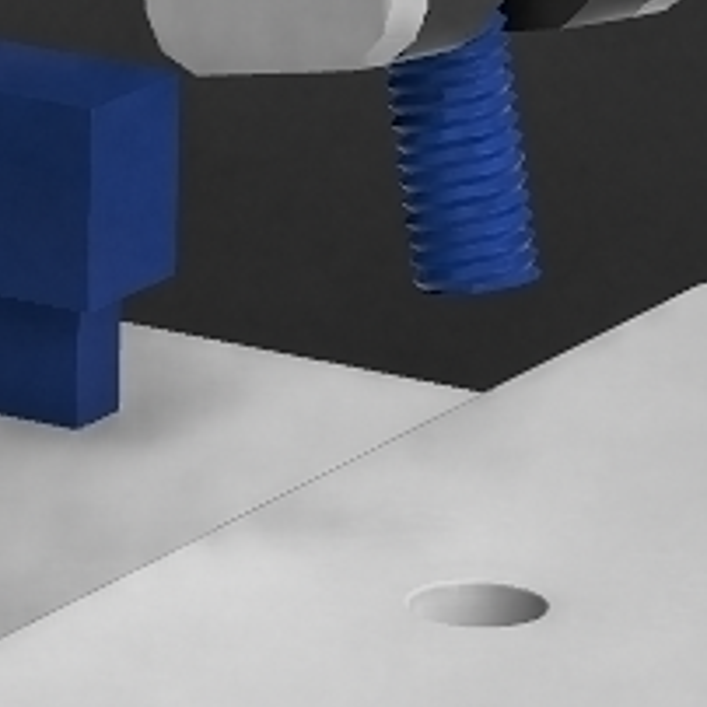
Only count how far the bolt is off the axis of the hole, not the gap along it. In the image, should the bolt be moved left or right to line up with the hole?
Right
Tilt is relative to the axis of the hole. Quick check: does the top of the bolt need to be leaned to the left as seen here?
No.
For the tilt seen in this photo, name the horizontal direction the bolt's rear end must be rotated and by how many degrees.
Right, 10°
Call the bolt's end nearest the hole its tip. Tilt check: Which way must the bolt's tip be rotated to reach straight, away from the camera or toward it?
The tip must be rotated 7° away from the camera.
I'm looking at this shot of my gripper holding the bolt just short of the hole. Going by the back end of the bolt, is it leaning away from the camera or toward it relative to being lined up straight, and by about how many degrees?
Away from the camera, 7°
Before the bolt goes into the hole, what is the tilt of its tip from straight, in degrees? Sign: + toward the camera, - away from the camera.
+7°
